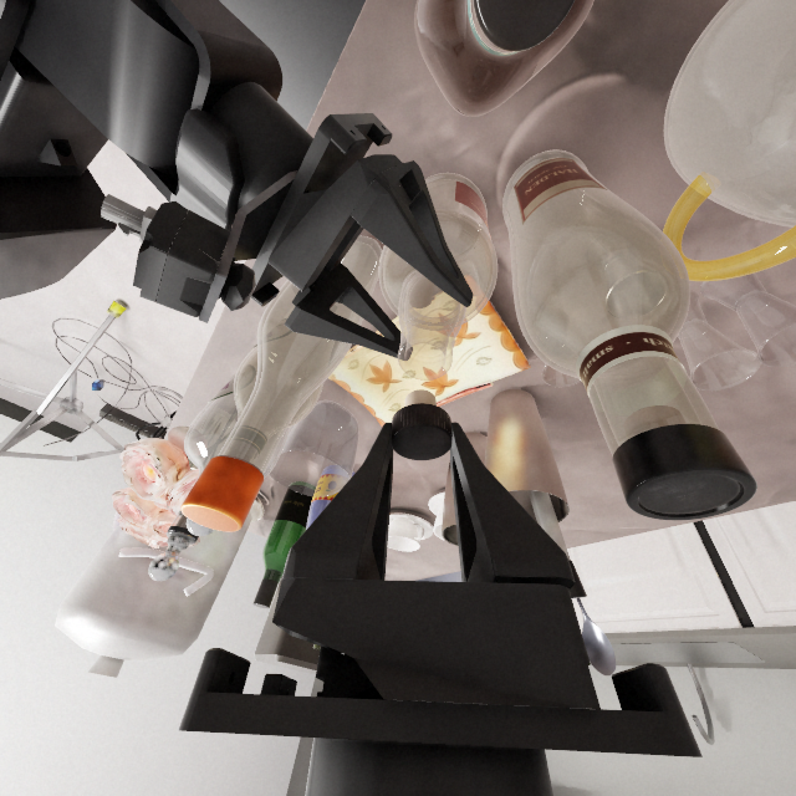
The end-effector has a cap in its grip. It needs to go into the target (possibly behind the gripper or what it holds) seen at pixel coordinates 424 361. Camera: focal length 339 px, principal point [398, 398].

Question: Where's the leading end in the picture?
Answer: [420, 399]
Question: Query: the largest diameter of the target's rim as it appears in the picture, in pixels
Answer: 42 px
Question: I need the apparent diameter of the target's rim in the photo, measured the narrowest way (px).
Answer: 32 px
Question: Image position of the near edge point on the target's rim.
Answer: [426, 344]
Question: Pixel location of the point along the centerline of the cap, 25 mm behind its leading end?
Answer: [421, 440]
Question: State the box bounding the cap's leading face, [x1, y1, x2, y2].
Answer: [405, 388, 435, 409]
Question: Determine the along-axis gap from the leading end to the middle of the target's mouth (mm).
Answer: 26 mm
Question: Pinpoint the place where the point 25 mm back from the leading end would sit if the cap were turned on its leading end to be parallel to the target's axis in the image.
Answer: [415, 439]
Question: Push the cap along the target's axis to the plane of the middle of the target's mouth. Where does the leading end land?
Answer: [425, 365]
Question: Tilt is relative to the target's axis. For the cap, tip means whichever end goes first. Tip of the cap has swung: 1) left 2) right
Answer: 1
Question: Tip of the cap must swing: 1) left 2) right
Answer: 2
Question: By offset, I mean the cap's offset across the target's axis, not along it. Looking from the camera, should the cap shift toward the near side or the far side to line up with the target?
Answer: Near side
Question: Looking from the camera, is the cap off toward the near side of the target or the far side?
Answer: Far side
